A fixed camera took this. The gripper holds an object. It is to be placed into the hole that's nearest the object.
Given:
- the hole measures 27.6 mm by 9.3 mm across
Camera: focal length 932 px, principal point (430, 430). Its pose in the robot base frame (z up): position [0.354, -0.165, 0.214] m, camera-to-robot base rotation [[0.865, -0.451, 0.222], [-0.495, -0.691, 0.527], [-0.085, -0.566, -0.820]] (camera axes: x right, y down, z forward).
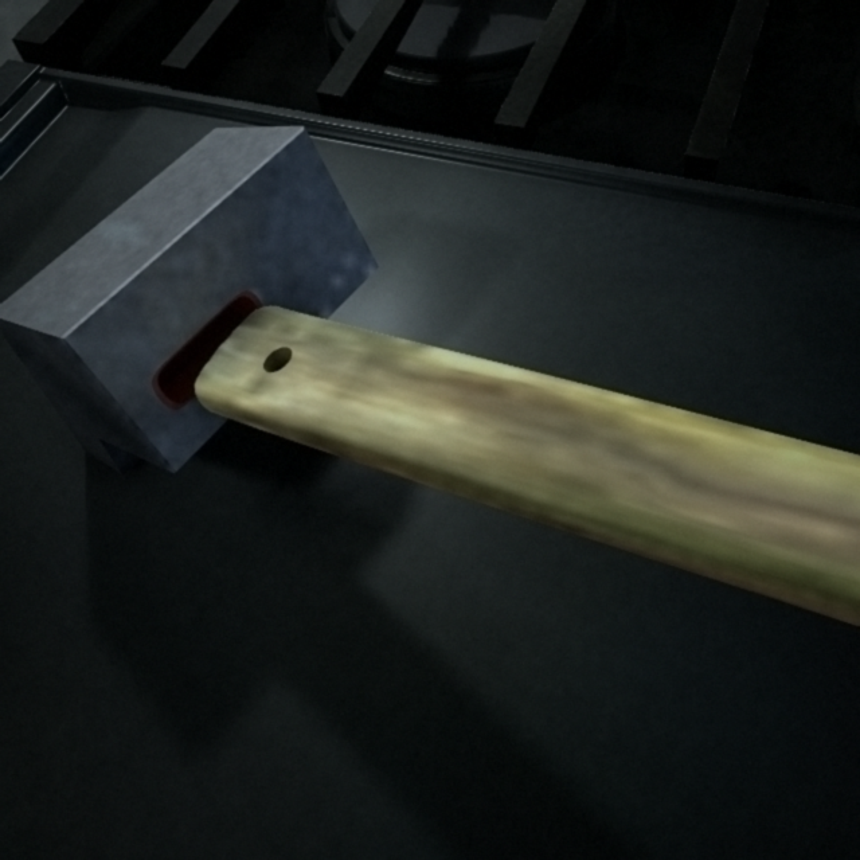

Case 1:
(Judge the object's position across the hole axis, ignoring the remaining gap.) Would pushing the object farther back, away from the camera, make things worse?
Yes

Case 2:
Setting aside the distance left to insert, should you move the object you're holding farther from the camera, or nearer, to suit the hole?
Nearer

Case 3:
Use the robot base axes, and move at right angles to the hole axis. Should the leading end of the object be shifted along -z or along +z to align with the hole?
+z
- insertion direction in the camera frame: [-0.70, -0.21, 0.68]

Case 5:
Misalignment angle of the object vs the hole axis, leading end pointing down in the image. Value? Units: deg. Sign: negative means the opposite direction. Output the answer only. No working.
0

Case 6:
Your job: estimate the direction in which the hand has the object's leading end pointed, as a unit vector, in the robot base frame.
[-0.36, 0.85, -0.38]
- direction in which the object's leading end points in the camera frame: [-0.70, -0.21, 0.68]
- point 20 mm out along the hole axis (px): (268, 364)

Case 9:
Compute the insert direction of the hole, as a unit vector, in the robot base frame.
[-0.36, 0.85, -0.38]

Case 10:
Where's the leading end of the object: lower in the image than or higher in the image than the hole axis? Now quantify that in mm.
lower, 0.1 mm
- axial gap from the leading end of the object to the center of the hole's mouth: 3.2 mm

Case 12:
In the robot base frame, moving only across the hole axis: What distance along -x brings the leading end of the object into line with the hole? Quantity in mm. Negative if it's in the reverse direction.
1.4
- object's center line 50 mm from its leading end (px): (392, 398)

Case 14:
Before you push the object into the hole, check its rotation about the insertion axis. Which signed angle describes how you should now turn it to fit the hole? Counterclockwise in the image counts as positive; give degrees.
-6°

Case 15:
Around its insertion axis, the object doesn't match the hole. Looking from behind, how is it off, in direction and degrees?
Counter-clockwise by 6°
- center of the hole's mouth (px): (211, 349)
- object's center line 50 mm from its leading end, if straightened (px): (392, 399)
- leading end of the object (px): (229, 354)
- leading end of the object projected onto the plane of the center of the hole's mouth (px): (220, 352)

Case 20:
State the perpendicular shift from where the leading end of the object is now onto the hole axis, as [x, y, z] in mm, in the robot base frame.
[-1.4, 0.2, 1.7]
